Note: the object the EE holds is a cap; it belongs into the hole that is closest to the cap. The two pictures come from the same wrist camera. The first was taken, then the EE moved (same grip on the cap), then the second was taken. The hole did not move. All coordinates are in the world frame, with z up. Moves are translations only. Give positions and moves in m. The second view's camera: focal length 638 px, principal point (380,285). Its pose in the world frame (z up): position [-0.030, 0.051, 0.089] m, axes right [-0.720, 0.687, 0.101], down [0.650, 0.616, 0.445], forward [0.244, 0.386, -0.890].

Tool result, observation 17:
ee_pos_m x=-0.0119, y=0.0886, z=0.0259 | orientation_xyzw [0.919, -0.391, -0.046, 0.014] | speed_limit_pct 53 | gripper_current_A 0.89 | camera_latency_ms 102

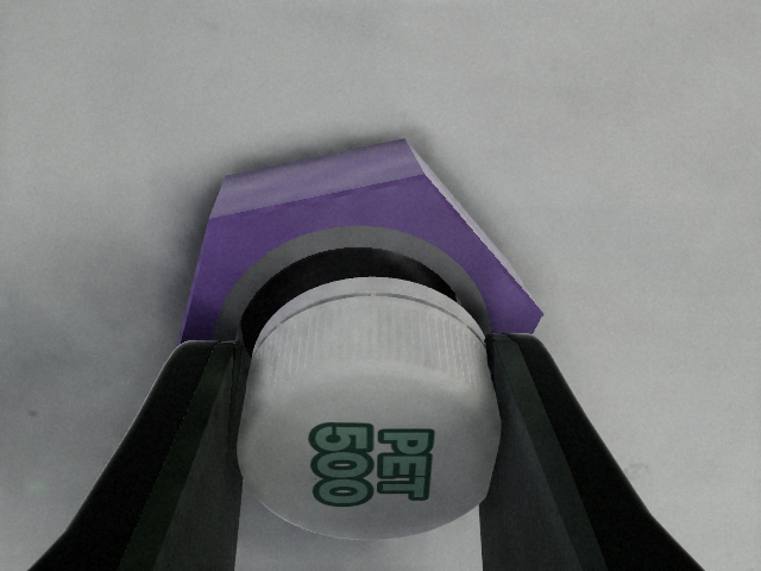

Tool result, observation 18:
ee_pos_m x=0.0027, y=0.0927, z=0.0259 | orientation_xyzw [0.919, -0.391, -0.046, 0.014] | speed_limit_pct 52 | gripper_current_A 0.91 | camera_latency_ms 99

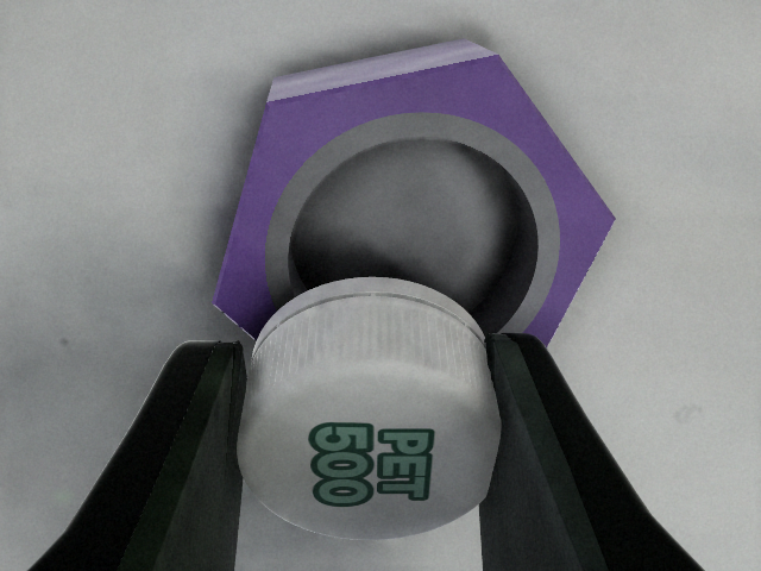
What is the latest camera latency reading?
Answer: 99 ms

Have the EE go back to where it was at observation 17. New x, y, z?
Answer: x=-0.0119, y=0.0886, z=0.0259

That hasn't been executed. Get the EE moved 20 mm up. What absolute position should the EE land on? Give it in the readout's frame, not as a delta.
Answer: x=0.0027, y=0.0927, z=0.0459
